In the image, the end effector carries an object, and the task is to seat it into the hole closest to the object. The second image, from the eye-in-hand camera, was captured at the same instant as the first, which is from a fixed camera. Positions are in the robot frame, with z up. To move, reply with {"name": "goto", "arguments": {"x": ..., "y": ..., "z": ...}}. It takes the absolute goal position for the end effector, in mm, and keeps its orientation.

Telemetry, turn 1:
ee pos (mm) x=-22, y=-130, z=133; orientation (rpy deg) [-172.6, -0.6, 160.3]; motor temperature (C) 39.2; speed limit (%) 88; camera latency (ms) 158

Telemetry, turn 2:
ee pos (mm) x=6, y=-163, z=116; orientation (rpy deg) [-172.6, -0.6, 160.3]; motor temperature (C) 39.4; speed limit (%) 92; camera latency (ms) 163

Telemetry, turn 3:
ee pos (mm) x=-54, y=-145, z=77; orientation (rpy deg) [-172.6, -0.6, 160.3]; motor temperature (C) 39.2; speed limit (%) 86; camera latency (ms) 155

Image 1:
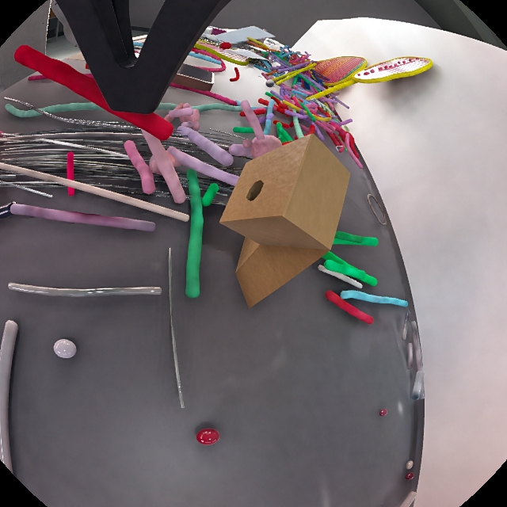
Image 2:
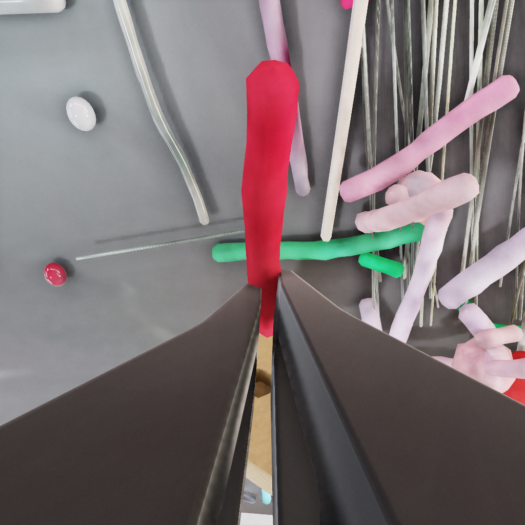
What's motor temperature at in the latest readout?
39.2 C
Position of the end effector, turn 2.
x=6, y=-163, z=116
